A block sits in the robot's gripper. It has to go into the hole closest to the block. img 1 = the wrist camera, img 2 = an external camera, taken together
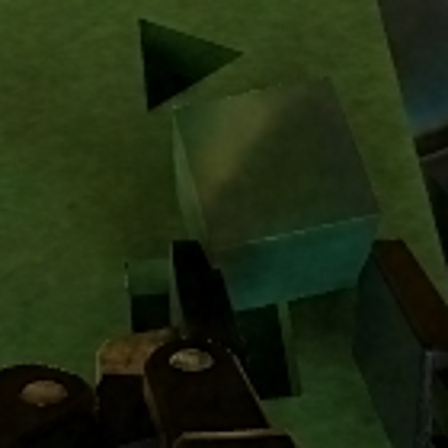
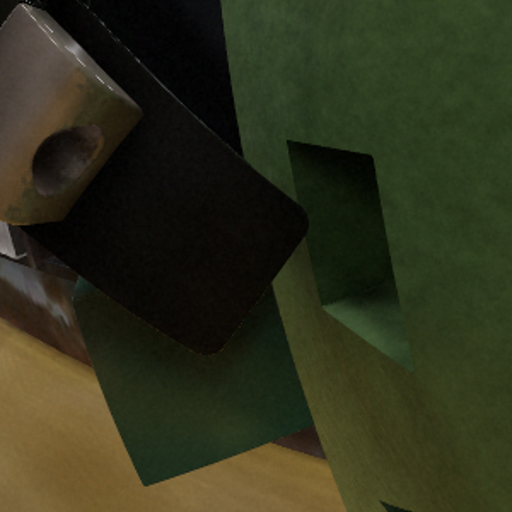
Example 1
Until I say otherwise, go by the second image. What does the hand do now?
Turn the block 8 degrees clockwise, as seen from its back end. Shift the block 6.2 mm up in the image and 13.9 mm towards the camera. Then guide it straight in.
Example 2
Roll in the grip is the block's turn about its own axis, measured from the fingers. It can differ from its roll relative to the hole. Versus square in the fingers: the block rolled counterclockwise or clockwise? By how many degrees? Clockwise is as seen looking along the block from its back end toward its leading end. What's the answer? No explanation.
11 degrees counterclockwise
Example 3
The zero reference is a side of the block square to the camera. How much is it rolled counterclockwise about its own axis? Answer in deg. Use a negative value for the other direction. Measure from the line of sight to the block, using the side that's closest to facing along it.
-16
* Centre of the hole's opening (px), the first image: [210, 326]
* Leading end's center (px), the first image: [264, 234]
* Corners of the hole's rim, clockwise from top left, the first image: [124, 261], [278, 247], [303, 396], [136, 411]
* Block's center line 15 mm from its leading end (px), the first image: [269, 191]
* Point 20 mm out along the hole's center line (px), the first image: [210, 275]
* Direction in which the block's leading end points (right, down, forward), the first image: [0.05, 0.51, 0.86]
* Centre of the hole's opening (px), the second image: [341, 247]
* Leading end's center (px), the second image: [262, 321]
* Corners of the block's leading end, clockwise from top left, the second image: [223, 233], [263, 249], [316, 425], [263, 373]
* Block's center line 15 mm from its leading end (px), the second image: [168, 350]
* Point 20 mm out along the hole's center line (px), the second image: [200, 292]
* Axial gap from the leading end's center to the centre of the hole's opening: 11.0 mm
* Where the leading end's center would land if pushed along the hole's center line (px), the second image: [326, 298]
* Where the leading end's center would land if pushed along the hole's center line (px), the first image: [261, 263]
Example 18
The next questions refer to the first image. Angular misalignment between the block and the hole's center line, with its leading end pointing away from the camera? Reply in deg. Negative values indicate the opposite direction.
1
